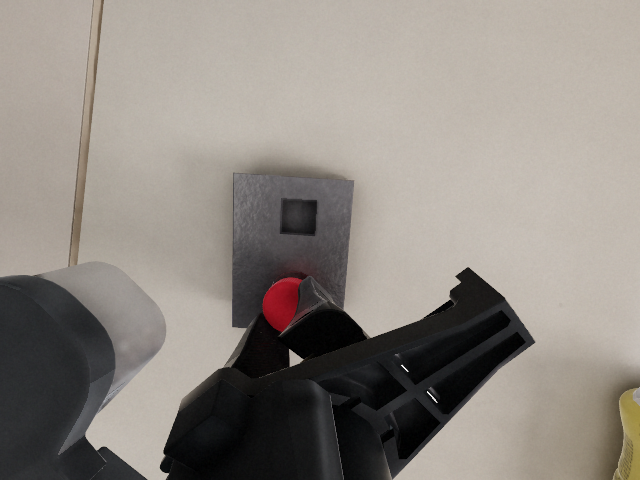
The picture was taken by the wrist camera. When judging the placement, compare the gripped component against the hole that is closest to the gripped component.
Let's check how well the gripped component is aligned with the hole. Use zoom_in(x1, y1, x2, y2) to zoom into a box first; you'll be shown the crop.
zoom_in(260, 240, 360, 340)
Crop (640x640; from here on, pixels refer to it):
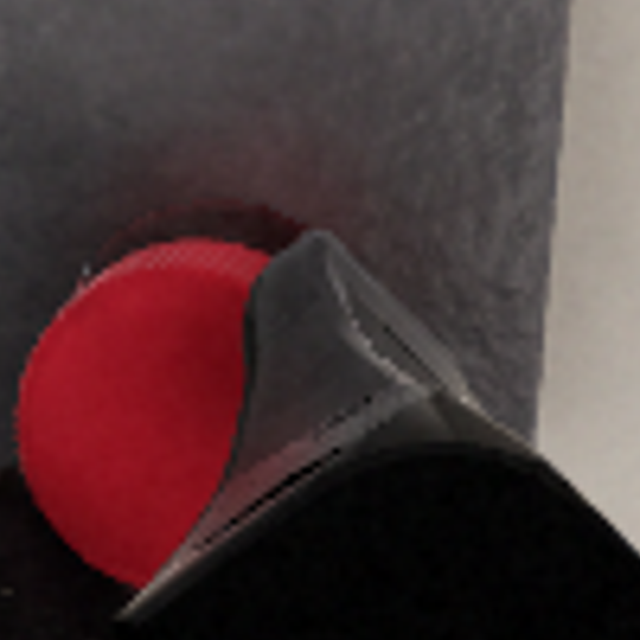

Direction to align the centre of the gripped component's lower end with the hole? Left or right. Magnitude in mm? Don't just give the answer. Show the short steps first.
Leading end at (203, 398), hole at (220, 348)
Gap along the axis ≈ 11.8 mm
Pushed straight in, it lands at (218, 352)
Its miss has a component of 0.3 px left
Scale that way ≈ 10.07 px/mm
Offset = 0.3 / 10.07 = 0.0 mm
Answer: 0.0 mm

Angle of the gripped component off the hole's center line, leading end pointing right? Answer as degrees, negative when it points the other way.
6

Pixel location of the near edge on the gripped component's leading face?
(253, 249)

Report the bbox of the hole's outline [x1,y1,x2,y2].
[65, 199, 375, 493]

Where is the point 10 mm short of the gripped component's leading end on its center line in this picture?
(179, 431)
